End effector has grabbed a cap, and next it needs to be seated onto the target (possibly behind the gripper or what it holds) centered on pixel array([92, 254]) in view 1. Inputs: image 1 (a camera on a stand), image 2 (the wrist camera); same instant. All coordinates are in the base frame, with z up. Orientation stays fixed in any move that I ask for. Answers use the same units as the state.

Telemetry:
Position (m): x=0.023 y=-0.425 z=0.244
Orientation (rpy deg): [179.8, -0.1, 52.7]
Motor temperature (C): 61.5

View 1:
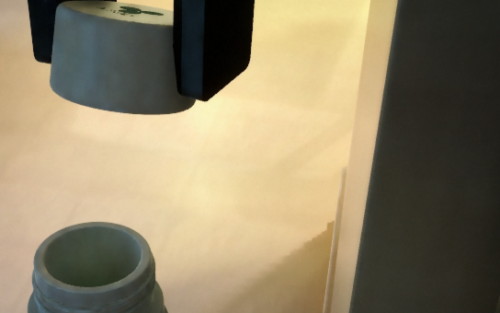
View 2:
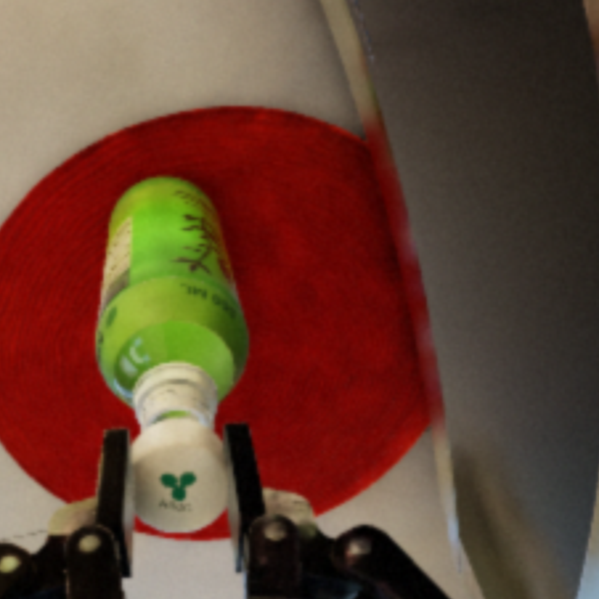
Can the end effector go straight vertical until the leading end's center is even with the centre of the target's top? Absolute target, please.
x=0.023 y=-0.425 z=0.213
